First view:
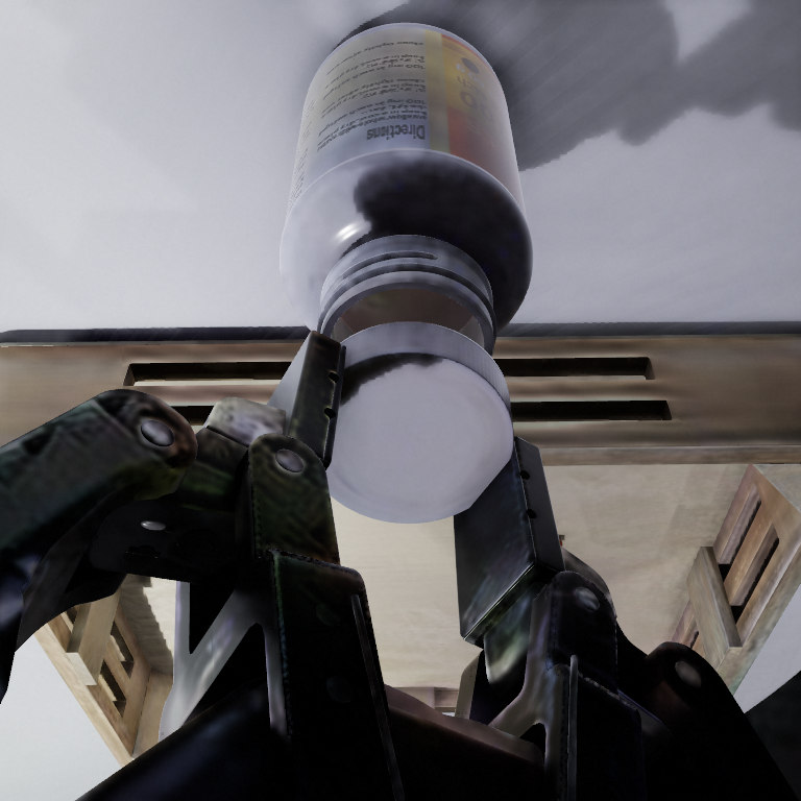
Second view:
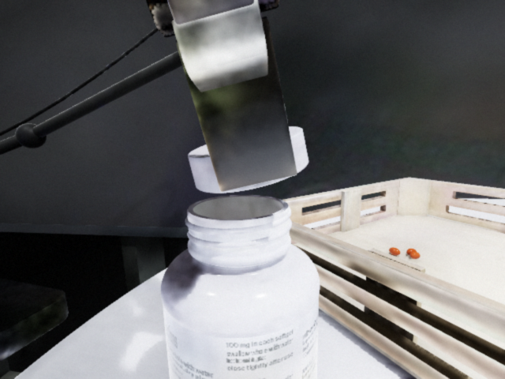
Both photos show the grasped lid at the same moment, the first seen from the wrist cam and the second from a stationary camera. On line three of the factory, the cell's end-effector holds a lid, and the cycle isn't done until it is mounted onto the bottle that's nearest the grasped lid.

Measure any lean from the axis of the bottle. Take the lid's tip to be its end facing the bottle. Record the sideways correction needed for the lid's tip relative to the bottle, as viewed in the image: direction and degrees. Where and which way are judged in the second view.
Left, 11°
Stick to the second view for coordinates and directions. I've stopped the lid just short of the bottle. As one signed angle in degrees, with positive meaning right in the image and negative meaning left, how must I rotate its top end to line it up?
11°
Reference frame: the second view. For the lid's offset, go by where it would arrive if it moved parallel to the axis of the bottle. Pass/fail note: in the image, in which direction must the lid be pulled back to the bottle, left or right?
Left
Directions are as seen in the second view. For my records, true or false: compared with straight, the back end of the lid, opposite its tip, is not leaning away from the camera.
True
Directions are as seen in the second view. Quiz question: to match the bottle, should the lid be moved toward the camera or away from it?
Toward it
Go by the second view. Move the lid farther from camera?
No
